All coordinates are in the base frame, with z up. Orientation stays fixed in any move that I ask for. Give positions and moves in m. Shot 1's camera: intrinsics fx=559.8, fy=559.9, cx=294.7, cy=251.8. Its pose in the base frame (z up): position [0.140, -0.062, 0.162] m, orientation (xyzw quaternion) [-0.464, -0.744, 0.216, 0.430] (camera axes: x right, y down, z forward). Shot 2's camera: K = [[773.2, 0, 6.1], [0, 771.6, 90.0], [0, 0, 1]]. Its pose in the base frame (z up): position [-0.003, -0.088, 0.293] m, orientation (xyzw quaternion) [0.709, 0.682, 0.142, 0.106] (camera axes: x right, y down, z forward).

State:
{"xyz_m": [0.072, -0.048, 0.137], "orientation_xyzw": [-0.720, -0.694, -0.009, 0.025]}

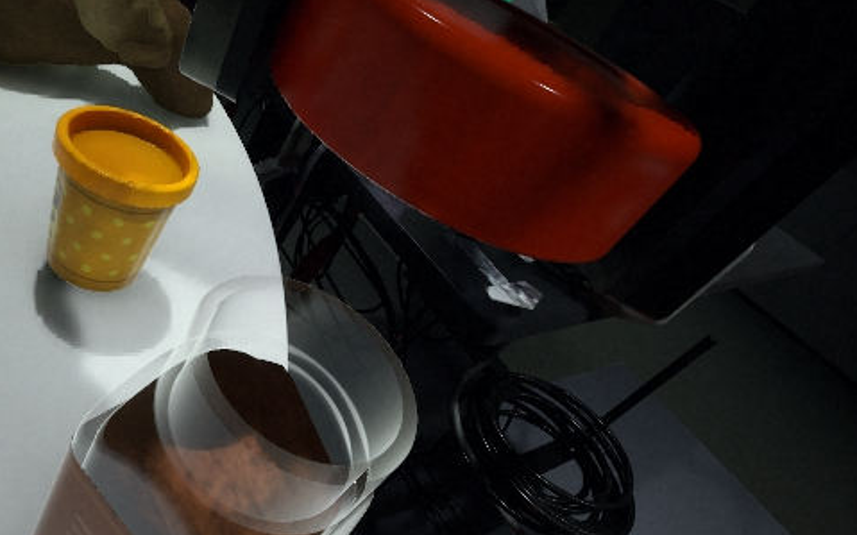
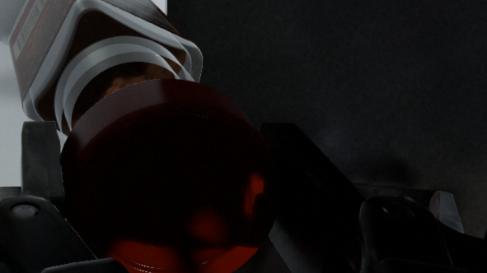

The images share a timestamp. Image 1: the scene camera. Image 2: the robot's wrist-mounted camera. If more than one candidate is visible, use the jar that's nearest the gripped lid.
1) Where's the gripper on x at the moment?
0.072
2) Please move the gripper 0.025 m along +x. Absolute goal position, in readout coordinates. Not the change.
[0.097, -0.048, 0.137]
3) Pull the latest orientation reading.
[-0.720, -0.694, -0.009, 0.025]
